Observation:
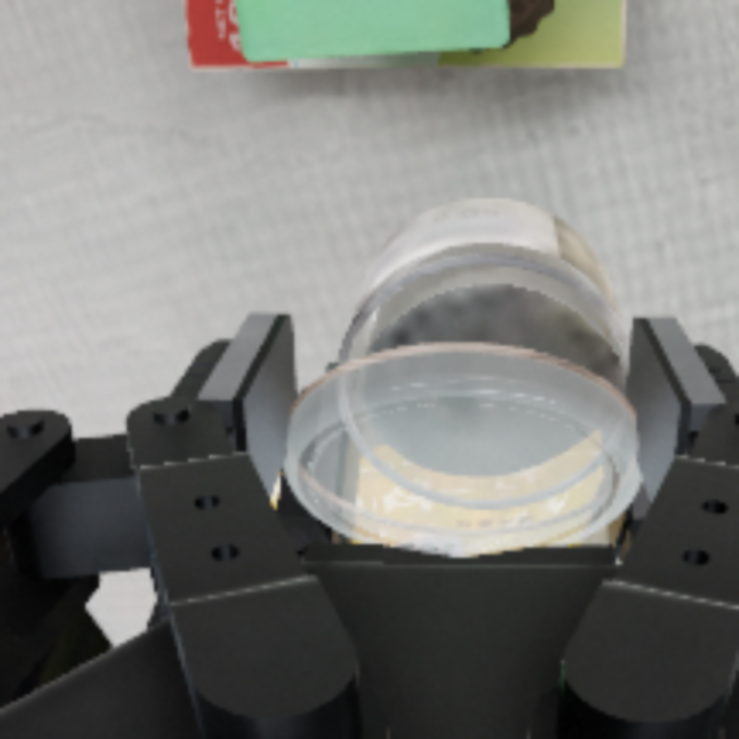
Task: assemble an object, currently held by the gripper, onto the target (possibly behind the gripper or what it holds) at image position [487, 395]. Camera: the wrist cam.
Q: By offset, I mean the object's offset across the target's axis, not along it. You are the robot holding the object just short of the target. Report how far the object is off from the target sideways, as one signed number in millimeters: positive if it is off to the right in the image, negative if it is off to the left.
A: -4.3 mm
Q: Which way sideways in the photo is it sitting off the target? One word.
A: left
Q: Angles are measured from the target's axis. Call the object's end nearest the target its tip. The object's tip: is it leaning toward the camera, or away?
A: toward
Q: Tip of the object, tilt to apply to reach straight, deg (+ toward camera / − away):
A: -22°
